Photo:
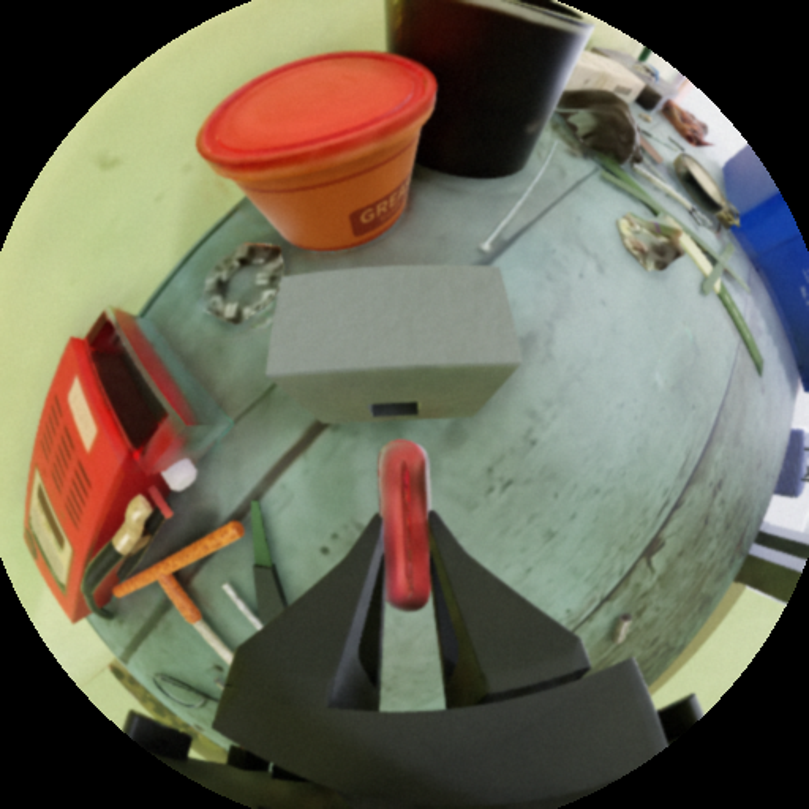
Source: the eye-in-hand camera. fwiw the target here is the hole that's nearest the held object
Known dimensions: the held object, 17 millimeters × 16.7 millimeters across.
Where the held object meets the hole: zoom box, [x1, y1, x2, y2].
[250, 390, 500, 640]
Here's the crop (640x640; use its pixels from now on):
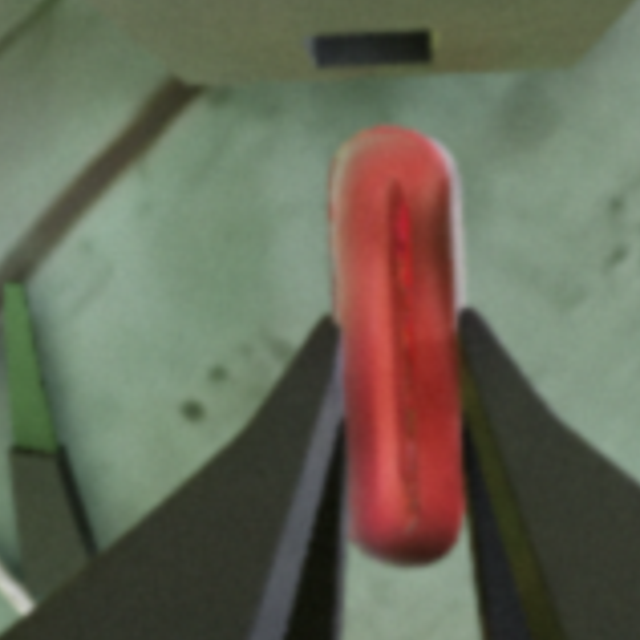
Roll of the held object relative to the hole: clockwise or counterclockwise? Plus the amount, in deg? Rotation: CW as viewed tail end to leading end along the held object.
counterclockwise, 10°
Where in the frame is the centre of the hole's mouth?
[371, 50]
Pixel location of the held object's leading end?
[394, 129]
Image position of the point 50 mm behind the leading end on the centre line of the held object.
[407, 458]
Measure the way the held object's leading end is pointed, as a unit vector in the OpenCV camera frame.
[-0.04, -0.98, 0.19]
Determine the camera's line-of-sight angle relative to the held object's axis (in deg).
86°
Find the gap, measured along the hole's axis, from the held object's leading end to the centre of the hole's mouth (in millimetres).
10.1 mm
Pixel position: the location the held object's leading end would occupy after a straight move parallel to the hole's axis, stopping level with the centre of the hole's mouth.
[391, 62]
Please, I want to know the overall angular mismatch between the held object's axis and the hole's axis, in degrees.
5°
